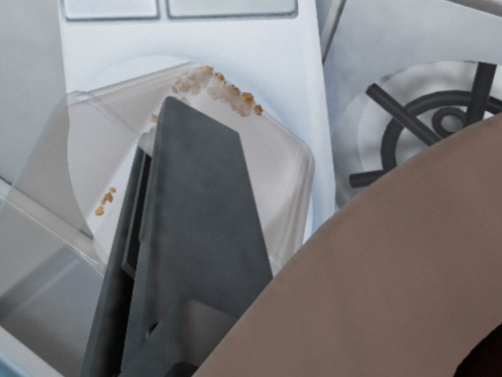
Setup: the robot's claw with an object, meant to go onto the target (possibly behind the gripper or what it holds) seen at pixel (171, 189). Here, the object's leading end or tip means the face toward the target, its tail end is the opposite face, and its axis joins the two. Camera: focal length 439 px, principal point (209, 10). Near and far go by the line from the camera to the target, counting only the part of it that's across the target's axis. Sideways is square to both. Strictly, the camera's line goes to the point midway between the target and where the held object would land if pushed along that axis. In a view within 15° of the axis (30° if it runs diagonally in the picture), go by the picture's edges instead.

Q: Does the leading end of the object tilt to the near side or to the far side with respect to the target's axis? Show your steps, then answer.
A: If it were straight, the object would be seen about 44° from end-on
It's seen about 38° from end-on
Its tail end leans 44 - 38 = 6° to the near side, so its leading end points to the far side
=> Far side

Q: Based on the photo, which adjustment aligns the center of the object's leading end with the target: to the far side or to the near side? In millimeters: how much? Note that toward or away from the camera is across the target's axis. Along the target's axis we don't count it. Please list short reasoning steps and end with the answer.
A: Leading end at (182, 204), target at (171, 189)
Gap along the axis ≈ 15.1 mm
Pushed straight on, it lands at (196, 187)
Its miss has a component of 19.6 px to the near side
Scale that way ≈ 1.53 px/mm
Offset = 19.6 / 1.53 = 12.8 mm
=> 12.8 mm to the far side

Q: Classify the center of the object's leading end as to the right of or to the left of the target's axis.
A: Right

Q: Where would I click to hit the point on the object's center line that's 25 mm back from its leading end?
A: (156, 234)

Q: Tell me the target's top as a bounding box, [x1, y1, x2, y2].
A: [66, 57, 308, 316]

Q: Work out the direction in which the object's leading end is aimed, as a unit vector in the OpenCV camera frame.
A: [0.37, -0.09, 0.93]

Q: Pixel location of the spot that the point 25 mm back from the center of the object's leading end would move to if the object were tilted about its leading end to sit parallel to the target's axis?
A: (152, 238)

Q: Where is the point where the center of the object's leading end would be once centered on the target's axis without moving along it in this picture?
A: (155, 206)

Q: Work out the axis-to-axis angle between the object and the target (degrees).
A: 6

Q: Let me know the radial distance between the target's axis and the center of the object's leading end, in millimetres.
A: 15.4
